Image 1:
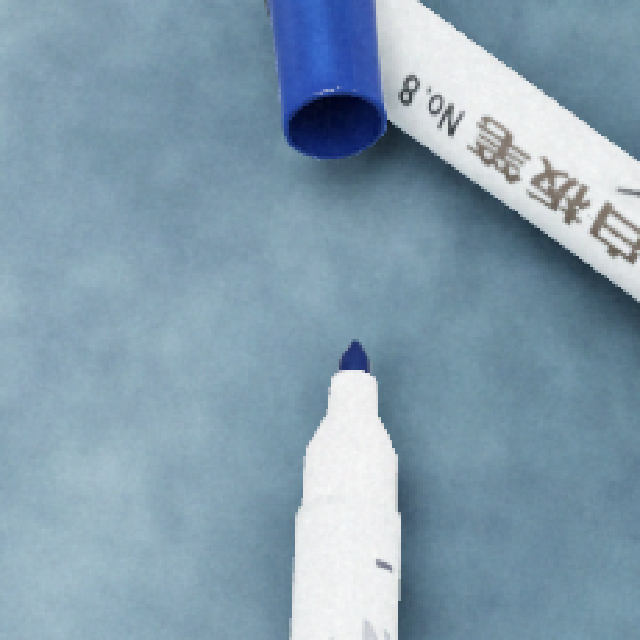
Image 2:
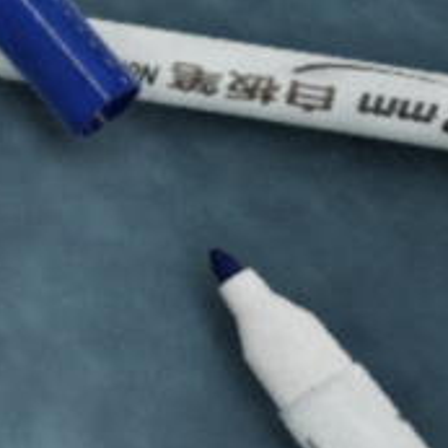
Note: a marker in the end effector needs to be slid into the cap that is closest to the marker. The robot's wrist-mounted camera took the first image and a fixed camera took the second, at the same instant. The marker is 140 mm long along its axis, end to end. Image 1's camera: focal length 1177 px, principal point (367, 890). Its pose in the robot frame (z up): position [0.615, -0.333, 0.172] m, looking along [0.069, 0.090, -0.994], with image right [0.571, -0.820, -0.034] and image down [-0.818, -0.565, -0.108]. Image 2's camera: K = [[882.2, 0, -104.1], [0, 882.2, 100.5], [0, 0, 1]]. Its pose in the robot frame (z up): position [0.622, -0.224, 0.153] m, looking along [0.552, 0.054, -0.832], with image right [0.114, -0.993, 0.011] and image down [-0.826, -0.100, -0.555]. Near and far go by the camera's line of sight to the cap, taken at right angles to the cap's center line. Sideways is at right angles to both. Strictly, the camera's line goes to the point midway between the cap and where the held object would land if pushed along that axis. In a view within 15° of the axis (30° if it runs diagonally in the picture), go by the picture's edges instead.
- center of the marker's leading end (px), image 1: (355, 343)
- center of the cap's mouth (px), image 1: (335, 126)
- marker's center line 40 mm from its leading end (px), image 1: (345, 613)
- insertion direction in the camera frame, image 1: [-0.10, -0.99, 0.00]
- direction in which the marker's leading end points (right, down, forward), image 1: [0.03, -0.99, 0.13]
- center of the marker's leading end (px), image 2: (212, 250)
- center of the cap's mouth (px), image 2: (109, 112)
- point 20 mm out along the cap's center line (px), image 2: (184, 201)
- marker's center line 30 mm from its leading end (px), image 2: (335, 411)
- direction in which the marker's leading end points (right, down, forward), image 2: [-0.44, -0.74, 0.51]
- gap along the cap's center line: 29.0 mm
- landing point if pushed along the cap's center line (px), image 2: (103, 121)
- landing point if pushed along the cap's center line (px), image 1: (334, 141)
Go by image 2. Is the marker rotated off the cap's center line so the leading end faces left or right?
right
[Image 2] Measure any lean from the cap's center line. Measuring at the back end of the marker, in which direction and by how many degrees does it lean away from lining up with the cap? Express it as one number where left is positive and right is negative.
+2.8°
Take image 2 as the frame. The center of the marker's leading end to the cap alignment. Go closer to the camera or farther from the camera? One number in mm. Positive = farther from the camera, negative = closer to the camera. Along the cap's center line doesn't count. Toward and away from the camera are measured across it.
-2.6
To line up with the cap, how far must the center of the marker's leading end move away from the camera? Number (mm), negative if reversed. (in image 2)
-2.6
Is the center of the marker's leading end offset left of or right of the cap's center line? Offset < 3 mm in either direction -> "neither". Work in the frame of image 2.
neither
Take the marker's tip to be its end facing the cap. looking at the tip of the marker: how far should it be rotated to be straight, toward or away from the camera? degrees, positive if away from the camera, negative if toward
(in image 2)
-10.4°
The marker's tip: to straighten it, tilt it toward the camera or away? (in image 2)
Toward, by 10.4°.
